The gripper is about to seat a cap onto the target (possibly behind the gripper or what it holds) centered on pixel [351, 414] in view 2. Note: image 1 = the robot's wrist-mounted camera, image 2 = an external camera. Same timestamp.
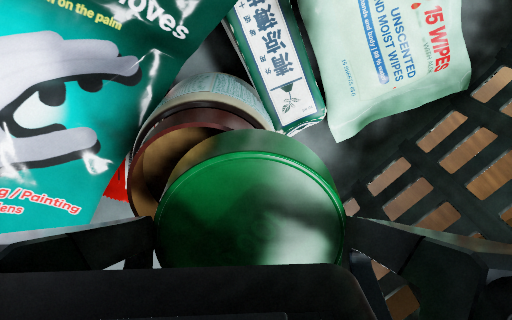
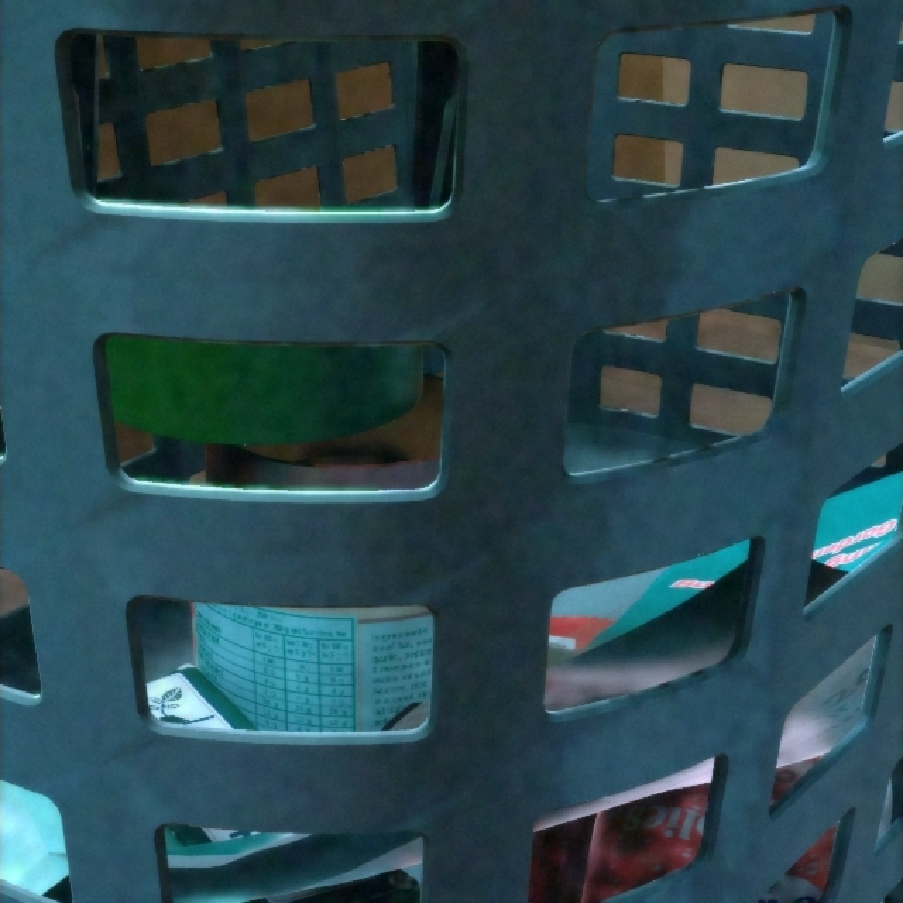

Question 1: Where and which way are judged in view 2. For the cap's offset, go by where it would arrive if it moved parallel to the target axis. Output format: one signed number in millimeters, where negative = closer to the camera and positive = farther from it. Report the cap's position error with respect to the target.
4
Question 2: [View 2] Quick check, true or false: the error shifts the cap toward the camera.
False
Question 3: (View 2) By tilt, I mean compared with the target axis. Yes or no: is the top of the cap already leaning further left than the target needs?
no
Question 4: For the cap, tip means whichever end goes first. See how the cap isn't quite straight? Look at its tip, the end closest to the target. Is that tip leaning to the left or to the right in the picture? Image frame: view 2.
Left
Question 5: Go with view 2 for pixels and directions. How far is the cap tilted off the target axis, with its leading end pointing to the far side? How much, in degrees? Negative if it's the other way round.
+1
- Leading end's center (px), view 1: (250, 210)
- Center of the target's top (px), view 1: (202, 193)
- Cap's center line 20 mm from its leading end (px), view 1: (250, 241)
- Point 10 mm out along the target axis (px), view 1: (200, 206)
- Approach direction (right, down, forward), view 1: [-0.04, -0.41, 0.91]
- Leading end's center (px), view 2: (255, 384)
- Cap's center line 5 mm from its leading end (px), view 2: (255, 360)
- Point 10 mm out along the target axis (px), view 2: (350, 366)
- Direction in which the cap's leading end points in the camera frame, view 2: [-0.04, 0.93, 0.37]
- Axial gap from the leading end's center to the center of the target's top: 5 mm
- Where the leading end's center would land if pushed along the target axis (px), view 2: (255, 409)
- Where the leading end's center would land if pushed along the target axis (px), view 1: (250, 203)
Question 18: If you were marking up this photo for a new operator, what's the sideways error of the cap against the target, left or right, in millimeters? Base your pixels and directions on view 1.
Right, 19 mm
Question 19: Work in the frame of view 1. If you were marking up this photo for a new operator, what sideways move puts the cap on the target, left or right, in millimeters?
Left, 19 mm
